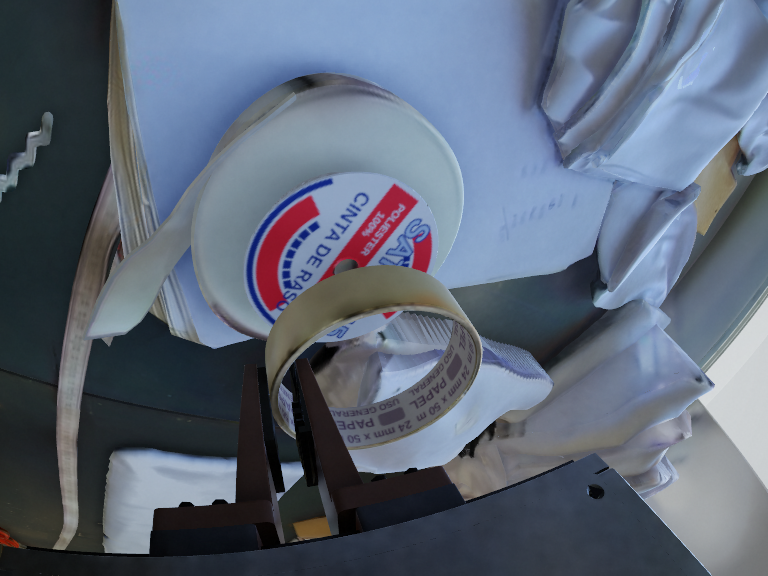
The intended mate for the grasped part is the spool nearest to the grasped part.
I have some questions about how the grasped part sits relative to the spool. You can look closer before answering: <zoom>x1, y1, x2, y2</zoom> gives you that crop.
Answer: <zoom>140, 80, 560, 500</zoom>
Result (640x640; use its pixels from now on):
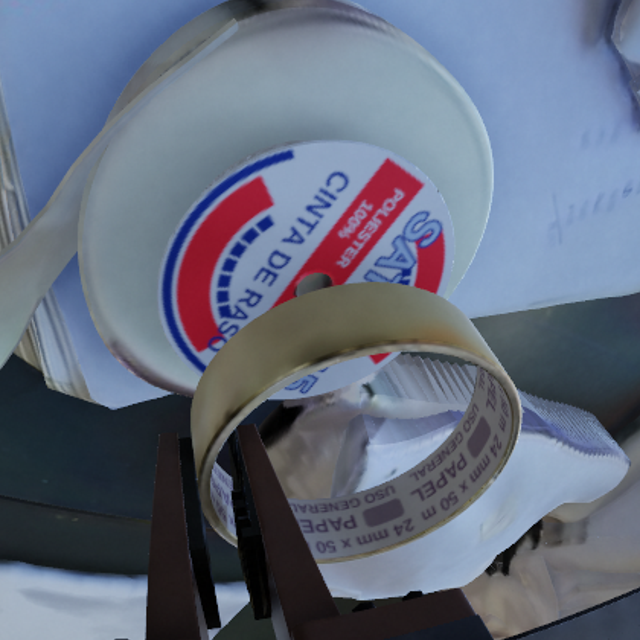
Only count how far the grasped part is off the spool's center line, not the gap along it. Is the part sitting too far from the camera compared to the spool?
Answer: Yes
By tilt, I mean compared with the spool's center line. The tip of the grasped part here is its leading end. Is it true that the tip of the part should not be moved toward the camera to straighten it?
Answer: No
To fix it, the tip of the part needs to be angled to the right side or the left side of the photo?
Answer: It needs to be angled to the left side.
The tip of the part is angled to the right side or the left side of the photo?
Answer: It is angled to the right side.
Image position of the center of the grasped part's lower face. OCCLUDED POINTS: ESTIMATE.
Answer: x=345, y=411
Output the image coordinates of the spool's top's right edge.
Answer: x=457, y=225
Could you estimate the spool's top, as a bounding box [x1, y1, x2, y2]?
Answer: [155, 140, 456, 401]
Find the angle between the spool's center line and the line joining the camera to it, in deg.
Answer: 40
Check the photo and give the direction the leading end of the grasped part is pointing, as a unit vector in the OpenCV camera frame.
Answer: [-0.29, -0.58, 0.76]
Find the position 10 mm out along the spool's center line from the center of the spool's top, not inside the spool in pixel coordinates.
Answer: x=327, y=313
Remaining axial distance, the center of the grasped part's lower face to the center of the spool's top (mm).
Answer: 20.5 mm
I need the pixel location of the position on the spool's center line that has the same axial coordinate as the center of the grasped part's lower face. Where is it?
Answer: x=340, y=341
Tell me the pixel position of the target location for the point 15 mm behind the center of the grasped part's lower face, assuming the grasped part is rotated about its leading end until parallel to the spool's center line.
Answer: x=364, y=454
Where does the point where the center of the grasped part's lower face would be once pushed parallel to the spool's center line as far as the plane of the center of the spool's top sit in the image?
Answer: x=321, y=358
